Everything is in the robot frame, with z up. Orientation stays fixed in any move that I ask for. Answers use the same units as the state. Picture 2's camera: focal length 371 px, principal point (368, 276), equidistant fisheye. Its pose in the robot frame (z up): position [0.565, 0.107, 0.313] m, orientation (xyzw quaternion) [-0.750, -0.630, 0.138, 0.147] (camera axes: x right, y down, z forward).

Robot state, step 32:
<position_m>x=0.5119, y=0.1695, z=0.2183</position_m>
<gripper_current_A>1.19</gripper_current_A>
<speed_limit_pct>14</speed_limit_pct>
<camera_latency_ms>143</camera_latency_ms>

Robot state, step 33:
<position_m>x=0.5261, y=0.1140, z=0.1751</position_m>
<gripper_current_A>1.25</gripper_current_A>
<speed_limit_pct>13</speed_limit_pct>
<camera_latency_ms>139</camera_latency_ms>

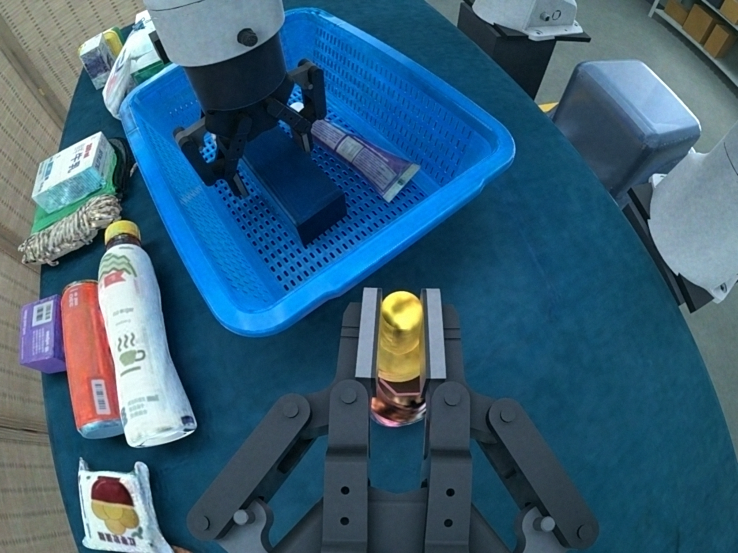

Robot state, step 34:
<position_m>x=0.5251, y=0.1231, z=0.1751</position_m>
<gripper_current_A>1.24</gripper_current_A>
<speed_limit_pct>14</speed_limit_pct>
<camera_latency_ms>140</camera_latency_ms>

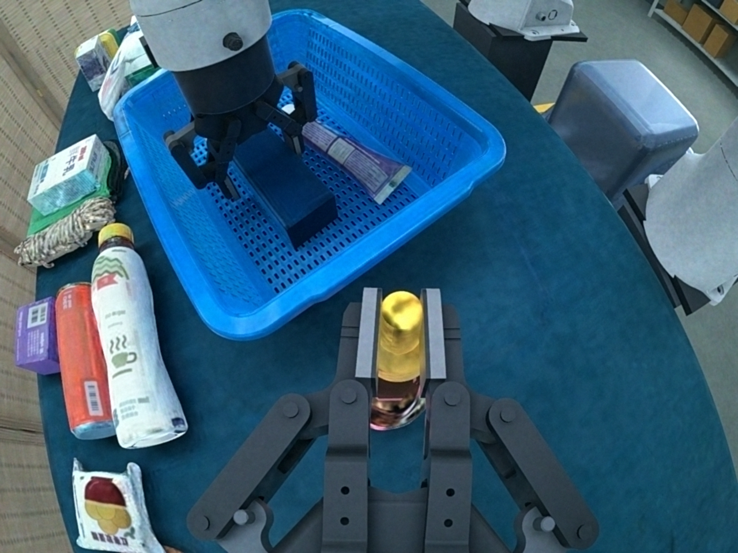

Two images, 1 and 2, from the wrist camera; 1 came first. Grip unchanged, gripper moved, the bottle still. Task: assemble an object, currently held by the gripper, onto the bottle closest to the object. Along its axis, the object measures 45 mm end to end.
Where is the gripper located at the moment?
x=0.5251, y=0.1231, z=0.1751
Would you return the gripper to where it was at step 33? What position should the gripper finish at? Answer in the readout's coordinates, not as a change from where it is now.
x=0.5261, y=0.1140, z=0.1751
